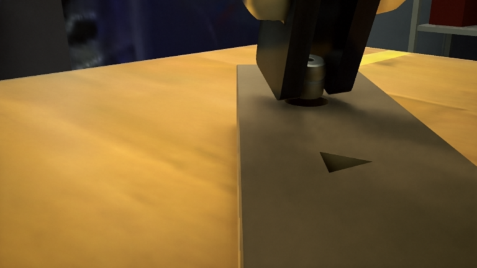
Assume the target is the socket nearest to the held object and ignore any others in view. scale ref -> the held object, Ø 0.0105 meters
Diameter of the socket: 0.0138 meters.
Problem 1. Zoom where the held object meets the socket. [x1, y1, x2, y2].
[250, 20, 350, 120]
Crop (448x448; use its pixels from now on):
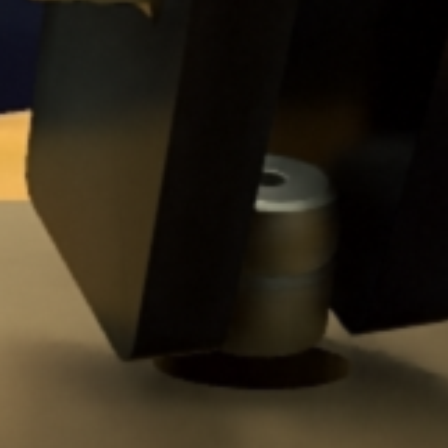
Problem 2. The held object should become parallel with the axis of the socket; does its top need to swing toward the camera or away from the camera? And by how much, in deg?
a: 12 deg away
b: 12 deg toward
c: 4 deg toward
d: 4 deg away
a
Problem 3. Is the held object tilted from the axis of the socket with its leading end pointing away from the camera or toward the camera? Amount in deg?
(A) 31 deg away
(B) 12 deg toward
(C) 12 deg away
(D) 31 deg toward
C
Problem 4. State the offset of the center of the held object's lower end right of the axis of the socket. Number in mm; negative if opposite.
-0.3
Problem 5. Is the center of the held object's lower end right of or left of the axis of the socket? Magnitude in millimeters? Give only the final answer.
left, 0.3 mm
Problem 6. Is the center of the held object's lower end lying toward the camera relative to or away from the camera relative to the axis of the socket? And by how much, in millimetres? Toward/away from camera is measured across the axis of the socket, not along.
toward, 0.5 mm
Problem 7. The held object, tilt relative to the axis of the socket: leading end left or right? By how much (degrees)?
left, 3 deg
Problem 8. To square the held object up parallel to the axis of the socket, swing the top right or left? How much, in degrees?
left, 3 deg
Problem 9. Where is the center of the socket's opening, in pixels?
(251, 363)
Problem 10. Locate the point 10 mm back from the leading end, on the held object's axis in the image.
(264, 190)
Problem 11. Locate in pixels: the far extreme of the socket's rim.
(252, 339)
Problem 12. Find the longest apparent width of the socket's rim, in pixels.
201 px
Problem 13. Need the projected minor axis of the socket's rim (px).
50 px
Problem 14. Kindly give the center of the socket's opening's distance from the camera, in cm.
15.2 cm
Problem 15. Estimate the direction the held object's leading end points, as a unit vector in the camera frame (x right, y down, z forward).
[-0.03, 0.86, 0.52]
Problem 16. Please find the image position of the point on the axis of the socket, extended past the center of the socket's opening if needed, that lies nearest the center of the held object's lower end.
(253, 323)
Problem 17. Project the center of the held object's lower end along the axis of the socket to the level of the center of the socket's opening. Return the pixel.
(247, 364)
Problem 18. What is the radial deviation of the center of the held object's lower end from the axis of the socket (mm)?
0.6 mm
